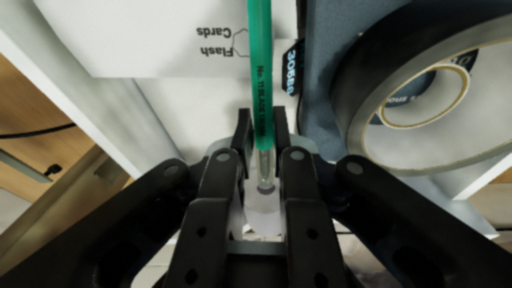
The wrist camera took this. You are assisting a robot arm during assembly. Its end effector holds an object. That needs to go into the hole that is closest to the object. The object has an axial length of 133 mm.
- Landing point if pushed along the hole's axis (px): (265, 189)
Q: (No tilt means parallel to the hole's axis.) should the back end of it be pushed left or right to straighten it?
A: left
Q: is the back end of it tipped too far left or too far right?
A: right
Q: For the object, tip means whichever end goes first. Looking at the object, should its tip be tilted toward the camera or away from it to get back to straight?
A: away
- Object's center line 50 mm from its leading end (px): (264, 138)
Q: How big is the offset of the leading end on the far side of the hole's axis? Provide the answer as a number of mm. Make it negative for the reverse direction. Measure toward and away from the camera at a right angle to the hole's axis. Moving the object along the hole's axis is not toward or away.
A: -2.0
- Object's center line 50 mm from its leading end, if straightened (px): (261, 143)
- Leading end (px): (265, 186)
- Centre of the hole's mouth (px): (266, 187)
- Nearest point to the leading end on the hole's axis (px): (265, 184)
